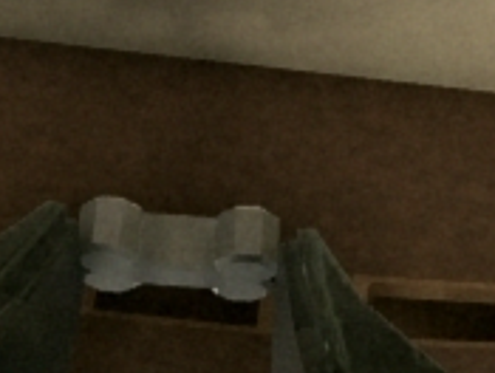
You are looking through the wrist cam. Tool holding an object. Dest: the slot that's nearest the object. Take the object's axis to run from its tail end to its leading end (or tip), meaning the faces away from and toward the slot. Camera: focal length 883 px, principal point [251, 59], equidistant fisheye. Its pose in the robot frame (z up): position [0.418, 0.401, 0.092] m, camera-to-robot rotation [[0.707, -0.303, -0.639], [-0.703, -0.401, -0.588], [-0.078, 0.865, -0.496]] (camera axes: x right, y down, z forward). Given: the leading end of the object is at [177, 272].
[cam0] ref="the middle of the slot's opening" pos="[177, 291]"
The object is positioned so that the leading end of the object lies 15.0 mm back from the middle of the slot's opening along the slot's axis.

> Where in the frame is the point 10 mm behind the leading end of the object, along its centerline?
[177, 246]

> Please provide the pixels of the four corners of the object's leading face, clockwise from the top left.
[97, 239], [262, 251], [261, 303], [90, 291]

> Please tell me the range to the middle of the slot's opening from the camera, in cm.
16.8 cm

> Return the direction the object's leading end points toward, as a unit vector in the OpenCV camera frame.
[-0.08, 0.62, 0.78]

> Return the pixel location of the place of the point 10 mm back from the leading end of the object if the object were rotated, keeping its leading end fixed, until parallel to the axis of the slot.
[178, 255]

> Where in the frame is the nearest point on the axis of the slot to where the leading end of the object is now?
[178, 269]

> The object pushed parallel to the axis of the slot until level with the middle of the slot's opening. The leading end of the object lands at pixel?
[176, 293]

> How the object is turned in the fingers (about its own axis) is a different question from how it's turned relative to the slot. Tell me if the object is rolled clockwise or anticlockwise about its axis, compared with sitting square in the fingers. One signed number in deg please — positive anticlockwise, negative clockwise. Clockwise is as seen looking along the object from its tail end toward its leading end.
1

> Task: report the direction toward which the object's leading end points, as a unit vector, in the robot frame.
[-0.74, -0.65, 0.15]

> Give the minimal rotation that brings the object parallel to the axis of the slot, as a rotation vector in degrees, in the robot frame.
[6, -7, -2]

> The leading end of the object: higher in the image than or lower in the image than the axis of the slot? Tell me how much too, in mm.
0 mm

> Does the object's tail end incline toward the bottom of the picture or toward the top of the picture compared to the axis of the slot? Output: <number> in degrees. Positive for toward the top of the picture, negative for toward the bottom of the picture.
9

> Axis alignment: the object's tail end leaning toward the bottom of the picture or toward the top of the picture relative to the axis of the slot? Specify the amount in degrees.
9° up

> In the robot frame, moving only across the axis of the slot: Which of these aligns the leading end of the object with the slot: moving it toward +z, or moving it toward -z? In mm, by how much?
0 mm

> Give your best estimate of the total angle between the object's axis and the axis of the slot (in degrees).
9
